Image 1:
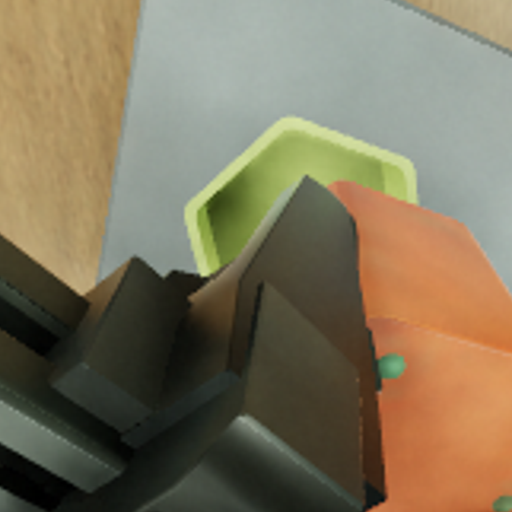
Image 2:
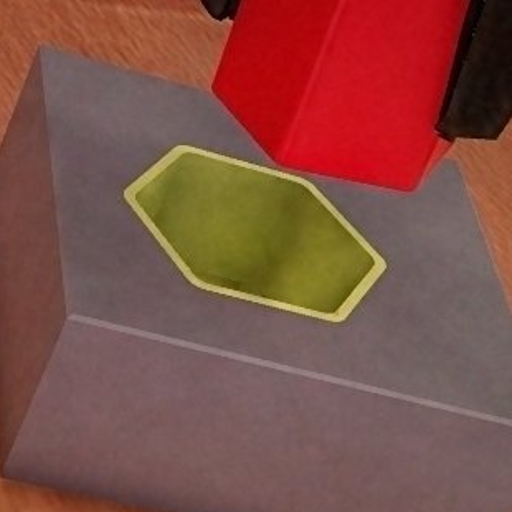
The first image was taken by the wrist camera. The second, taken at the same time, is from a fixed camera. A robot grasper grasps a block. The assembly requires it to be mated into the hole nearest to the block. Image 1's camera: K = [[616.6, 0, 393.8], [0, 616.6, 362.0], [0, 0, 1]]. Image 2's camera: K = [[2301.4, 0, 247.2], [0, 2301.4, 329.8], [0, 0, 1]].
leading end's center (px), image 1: (355, 306)
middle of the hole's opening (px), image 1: (309, 246)
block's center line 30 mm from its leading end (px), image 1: (381, 424)
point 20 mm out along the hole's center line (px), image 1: (324, 296)
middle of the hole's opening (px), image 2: (254, 230)
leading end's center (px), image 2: (330, 116)
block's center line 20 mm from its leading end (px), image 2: (370, 14)
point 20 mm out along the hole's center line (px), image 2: (298, 135)
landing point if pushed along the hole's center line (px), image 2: (276, 231)
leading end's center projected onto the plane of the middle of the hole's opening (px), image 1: (333, 244)
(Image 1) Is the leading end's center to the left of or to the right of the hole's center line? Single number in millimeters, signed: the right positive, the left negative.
+4.5
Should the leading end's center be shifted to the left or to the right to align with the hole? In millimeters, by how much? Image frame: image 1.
left, 4.5 mm
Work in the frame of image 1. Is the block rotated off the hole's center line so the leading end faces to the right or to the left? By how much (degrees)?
right, 4°
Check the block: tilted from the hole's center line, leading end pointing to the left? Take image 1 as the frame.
no
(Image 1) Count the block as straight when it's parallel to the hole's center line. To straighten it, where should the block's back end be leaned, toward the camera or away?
It should be leaned away from the camera.
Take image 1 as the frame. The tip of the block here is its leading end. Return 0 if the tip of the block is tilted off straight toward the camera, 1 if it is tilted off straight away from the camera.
1
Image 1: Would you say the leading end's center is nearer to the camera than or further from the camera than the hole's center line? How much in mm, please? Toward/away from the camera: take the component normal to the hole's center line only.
further, 1.2 mm
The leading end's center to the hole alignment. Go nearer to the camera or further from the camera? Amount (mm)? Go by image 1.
nearer, 1.2 mm
